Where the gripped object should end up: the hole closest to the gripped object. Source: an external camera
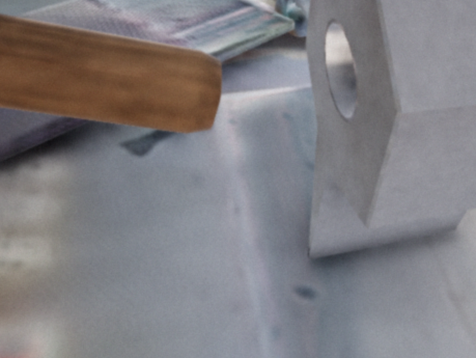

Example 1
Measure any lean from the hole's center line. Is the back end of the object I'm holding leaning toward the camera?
Yes.
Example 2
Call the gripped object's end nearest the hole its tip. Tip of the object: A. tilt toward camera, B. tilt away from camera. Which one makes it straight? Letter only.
A
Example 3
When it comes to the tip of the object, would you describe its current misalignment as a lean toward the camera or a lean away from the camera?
Away
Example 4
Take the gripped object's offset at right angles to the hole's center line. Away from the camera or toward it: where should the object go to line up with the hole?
Toward it
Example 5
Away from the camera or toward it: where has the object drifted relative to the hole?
Away from it
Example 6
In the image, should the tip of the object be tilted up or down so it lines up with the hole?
up
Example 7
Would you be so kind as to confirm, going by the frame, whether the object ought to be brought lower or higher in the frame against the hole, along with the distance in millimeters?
Higher, 3.3 mm
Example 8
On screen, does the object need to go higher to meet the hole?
Yes
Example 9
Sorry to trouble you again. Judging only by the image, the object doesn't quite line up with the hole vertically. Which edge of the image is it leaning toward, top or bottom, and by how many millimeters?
Bottom, 3.3 mm
